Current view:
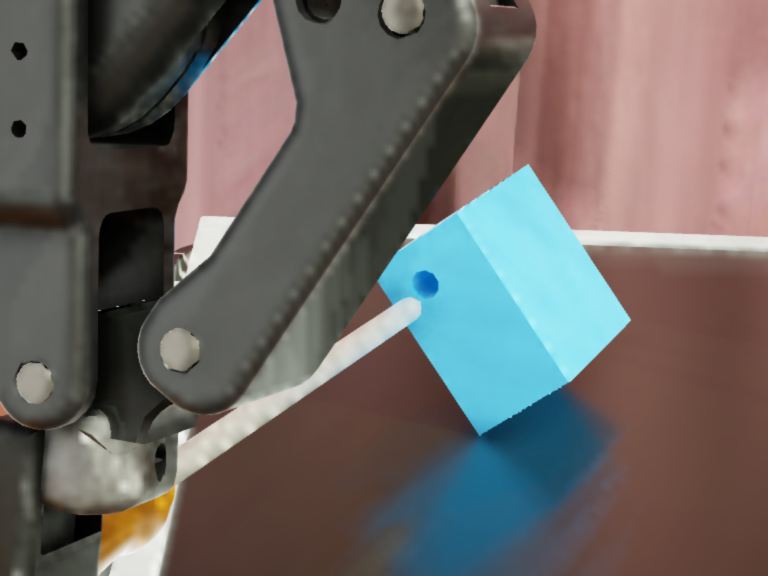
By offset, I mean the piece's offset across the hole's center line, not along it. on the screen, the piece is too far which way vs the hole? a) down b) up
a
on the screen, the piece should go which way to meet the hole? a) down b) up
b
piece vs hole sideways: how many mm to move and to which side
0.8 mm, right
